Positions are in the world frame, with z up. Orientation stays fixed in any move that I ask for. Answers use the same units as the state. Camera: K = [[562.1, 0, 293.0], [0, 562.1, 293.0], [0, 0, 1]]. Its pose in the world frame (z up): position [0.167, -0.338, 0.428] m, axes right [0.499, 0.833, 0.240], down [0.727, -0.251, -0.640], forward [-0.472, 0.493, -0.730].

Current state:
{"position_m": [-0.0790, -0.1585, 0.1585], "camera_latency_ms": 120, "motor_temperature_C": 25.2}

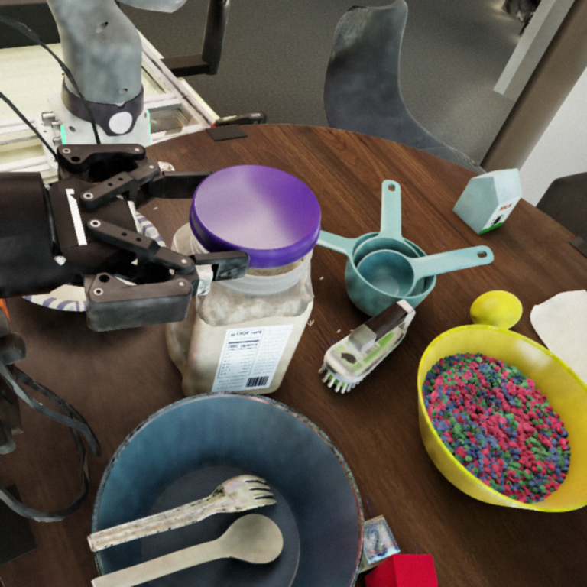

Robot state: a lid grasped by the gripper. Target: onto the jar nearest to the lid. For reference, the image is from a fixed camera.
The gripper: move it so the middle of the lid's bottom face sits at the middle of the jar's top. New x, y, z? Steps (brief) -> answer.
Now at [-0.0790, -0.1585, 0.1585]
Move by [0.0055, -0.0020, -0.0080]
x: -0.0790 + 0.0055 = -0.0735
y: -0.1585 - 0.0020 = -0.1605
z: 0.1585 - 0.0080 = 0.1505
Final answer: [-0.0735, -0.1605, 0.1505]
